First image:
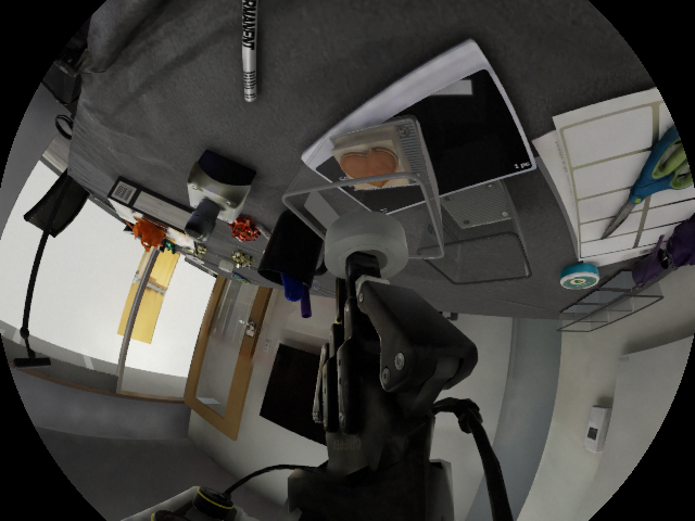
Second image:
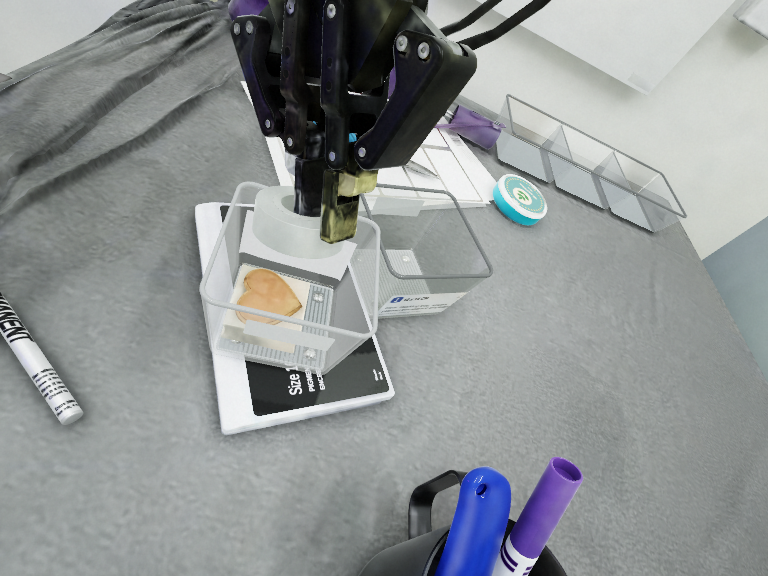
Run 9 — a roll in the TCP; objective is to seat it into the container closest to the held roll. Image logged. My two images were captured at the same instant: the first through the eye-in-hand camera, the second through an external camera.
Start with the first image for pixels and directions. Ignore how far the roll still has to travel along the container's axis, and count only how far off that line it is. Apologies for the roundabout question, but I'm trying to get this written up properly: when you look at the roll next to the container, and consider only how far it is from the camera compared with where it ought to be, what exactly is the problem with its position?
It's too close to the camera

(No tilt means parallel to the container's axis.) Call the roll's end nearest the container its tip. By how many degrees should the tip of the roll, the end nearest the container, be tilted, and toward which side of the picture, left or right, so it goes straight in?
12.8° to the right

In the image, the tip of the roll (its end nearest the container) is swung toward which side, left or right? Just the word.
left

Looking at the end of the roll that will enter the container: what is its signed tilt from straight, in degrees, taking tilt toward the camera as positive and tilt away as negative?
-13.7°
